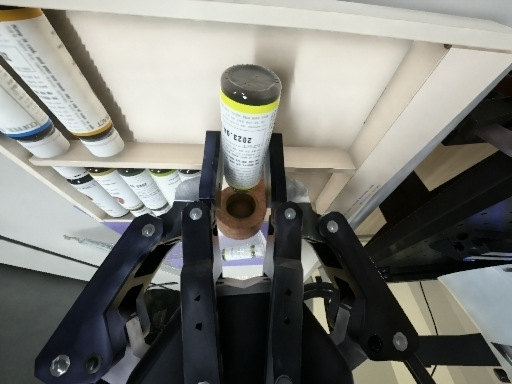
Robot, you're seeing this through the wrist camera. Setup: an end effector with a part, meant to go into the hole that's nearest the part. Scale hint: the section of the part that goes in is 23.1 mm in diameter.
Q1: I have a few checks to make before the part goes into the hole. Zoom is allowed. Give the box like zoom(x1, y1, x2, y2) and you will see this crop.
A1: zoom(110, 20, 330, 240)
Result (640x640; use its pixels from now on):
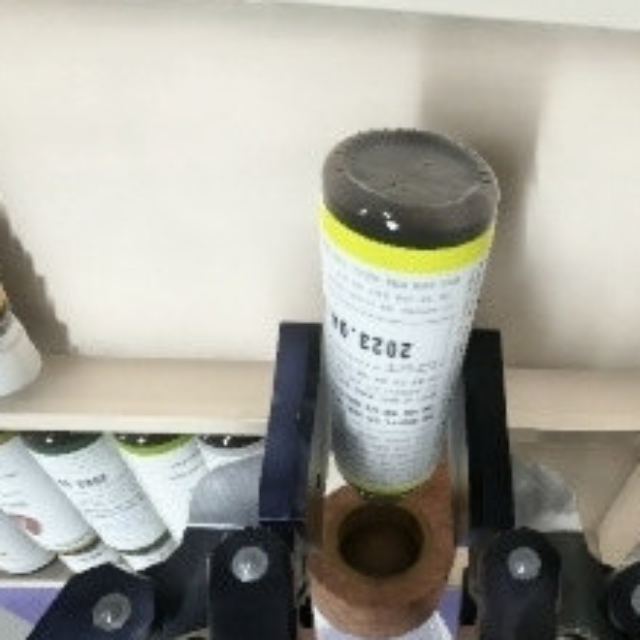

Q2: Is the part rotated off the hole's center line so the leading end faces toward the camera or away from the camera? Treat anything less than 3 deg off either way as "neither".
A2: away

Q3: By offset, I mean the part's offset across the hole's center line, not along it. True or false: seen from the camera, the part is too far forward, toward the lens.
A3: True

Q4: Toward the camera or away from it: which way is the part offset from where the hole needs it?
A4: Toward

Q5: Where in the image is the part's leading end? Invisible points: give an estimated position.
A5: [383, 476]

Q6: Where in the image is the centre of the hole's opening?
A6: [380, 537]

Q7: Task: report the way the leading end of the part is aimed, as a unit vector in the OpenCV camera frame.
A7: [-0.12, 0.52, 0.84]

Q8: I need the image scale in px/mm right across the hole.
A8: 3.4

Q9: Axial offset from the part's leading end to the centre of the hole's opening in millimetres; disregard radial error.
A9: 34.0 mm

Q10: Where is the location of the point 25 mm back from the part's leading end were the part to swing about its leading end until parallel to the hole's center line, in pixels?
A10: [388, 399]

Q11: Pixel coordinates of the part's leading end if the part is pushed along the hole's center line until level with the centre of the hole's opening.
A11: [378, 548]
